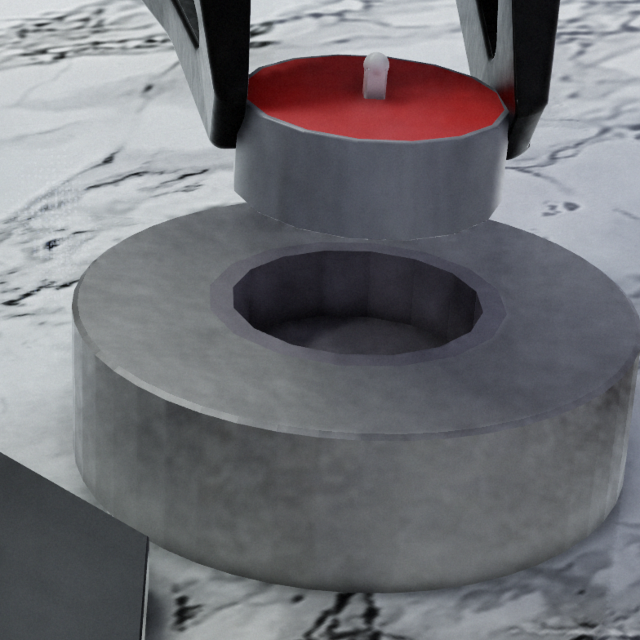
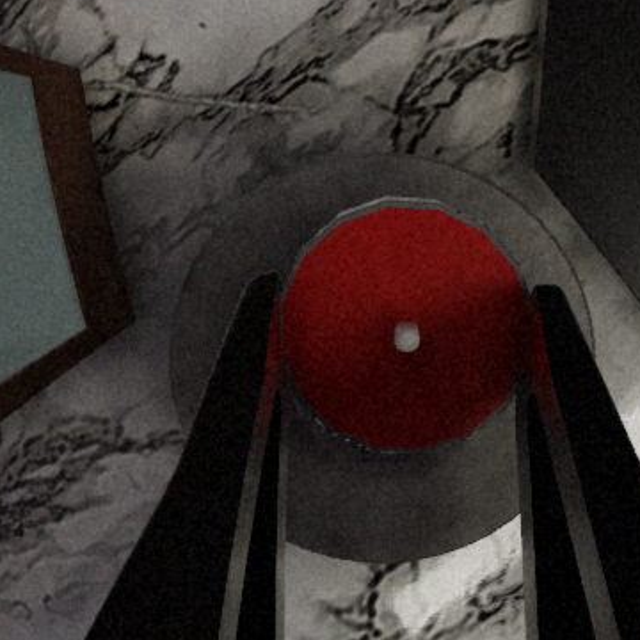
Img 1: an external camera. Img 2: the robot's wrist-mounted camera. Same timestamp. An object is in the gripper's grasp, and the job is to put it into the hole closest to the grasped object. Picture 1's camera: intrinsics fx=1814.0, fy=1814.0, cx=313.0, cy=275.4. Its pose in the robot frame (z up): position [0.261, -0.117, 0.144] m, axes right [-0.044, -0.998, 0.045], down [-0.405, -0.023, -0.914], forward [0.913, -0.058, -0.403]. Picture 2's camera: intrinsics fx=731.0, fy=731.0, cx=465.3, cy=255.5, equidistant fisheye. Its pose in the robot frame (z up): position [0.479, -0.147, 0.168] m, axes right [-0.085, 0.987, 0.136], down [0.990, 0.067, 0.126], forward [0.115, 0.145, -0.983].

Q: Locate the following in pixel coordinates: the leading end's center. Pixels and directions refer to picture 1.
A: (366, 188)

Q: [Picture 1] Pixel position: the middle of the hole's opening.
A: (357, 299)

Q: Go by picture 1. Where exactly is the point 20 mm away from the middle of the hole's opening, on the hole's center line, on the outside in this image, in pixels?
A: (364, 181)

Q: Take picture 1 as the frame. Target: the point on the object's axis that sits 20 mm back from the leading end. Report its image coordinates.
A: (377, 54)

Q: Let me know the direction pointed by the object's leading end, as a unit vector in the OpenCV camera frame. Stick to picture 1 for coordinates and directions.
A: [-0.07, 0.91, 0.41]

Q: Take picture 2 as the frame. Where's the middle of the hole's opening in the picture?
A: (383, 374)

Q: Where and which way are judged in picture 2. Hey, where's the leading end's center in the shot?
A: (402, 313)

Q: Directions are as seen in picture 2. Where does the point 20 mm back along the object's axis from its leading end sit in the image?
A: (407, 341)

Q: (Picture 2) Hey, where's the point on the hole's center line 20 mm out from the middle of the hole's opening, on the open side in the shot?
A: (386, 406)

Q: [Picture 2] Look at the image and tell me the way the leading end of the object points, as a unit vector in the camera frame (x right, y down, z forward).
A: [-0.12, -0.12, 0.99]

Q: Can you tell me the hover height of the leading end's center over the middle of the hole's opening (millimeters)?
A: 26 mm

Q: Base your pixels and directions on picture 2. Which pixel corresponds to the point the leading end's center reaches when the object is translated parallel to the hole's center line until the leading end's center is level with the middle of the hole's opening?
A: (396, 287)

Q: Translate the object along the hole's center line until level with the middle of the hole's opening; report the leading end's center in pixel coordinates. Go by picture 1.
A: (356, 350)

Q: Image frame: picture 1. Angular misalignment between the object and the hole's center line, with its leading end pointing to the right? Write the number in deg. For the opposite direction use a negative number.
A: -1

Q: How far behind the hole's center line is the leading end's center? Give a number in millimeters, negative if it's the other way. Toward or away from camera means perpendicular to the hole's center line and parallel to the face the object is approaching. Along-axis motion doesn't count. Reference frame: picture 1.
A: -18

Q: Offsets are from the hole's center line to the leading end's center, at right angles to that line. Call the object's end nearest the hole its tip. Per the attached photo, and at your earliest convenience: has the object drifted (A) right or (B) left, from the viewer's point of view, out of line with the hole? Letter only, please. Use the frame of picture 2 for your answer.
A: A
